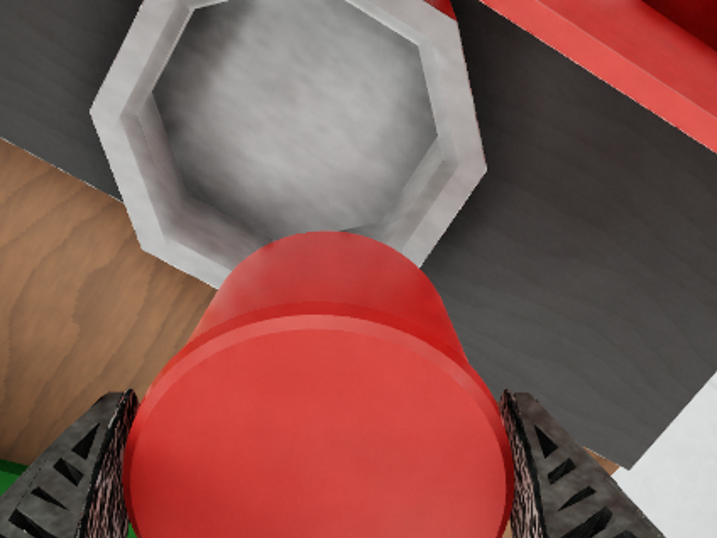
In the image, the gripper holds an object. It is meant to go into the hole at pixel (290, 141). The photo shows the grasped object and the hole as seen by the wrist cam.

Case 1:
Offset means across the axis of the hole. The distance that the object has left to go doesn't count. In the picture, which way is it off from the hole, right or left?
right
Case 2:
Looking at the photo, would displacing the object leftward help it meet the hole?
Yes
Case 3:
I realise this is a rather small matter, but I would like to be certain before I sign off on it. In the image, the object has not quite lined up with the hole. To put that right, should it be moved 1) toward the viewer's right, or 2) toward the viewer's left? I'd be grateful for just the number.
2
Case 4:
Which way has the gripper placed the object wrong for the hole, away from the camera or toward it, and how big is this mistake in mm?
Away from the camera, 17.5 mm.
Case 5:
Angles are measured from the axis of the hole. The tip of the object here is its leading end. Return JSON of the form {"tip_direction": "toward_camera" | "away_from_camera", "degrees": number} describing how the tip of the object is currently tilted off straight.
{"tip_direction": "away_from_camera", "degrees": 2.3}
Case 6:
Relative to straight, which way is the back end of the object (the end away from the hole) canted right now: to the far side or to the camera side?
Camera side
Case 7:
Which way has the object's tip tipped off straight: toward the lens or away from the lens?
Away from the lens, by 2.3°.
